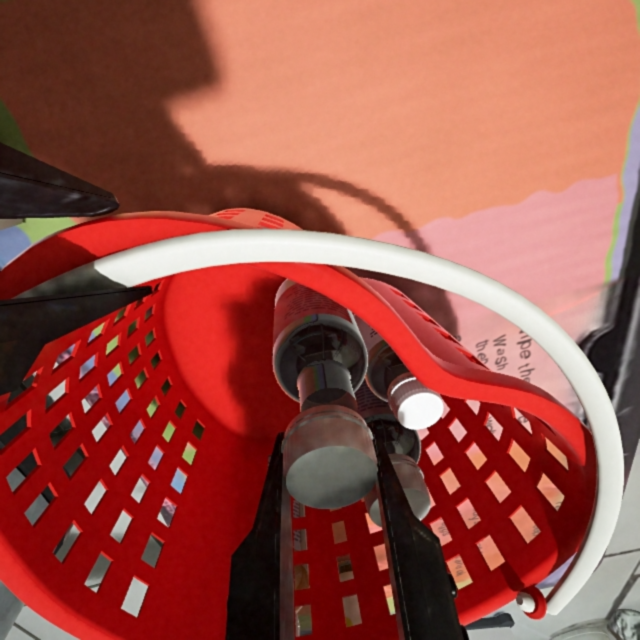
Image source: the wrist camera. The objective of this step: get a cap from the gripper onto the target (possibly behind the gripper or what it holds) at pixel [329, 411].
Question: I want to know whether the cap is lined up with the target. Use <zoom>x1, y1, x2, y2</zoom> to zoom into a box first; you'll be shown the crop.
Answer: <zoom>250, 340, 420, 510</zoom>
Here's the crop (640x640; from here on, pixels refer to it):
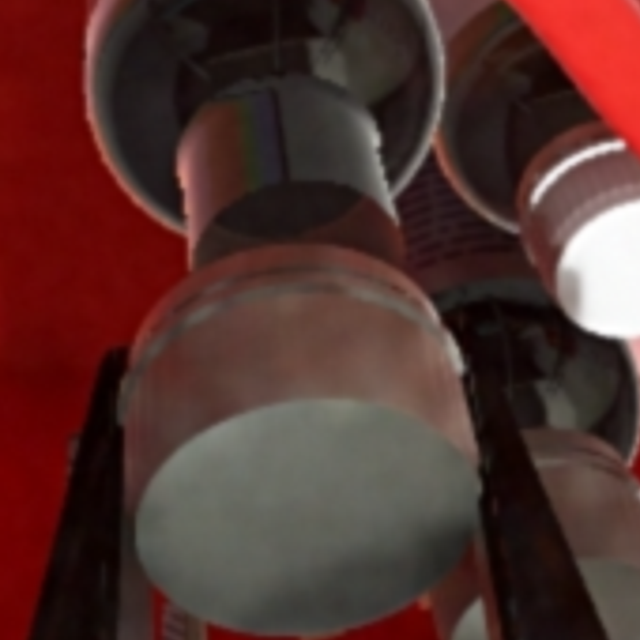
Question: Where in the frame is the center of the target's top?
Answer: (298, 267)
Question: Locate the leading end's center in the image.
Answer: (287, 363)
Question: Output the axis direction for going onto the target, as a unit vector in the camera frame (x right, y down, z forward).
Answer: [-0.09, -0.45, 0.89]
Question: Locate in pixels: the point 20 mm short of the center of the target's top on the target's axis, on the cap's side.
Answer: (326, 434)
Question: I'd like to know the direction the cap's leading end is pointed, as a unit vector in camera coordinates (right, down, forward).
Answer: [-0.08, -0.46, 0.89]
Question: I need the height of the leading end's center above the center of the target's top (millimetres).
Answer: 12.2 mm
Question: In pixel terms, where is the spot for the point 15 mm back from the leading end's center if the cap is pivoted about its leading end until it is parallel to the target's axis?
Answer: (308, 509)
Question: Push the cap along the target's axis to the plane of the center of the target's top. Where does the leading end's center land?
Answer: (274, 267)
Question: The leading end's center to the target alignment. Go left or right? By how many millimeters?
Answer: Right, 2.3 mm
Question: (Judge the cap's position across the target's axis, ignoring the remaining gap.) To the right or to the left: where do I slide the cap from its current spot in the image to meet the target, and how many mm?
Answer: To the right, 2.3 mm
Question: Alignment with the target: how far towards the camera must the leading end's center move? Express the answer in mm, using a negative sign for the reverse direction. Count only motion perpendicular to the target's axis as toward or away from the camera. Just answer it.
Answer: -0.5
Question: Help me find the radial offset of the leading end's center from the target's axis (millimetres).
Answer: 2.4 mm
